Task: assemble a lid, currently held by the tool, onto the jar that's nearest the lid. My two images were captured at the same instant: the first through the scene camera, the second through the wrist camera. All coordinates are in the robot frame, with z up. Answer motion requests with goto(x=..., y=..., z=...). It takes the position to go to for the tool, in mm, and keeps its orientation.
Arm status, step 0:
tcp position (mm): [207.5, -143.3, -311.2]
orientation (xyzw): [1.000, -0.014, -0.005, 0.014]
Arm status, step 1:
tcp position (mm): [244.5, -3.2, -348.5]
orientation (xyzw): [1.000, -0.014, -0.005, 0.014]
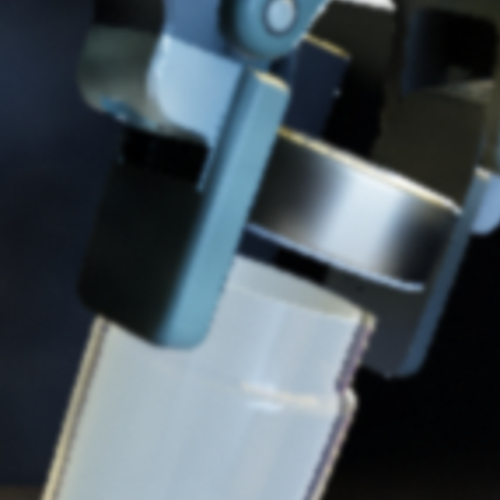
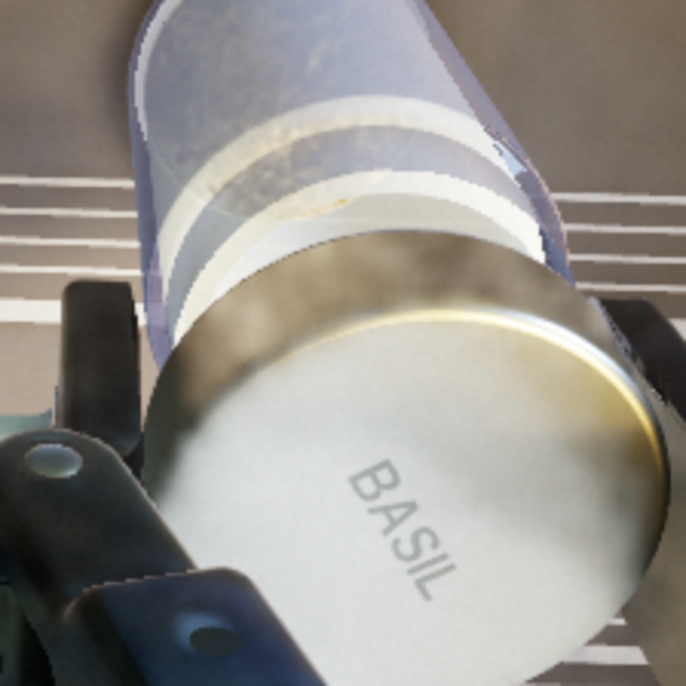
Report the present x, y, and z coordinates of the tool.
[244.5, -3.2, -348.5]

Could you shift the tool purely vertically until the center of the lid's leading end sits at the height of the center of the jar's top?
goto(x=244.5, y=-3.2, z=-369.8)

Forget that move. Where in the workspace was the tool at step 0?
[207.5, -143.3, -311.2]
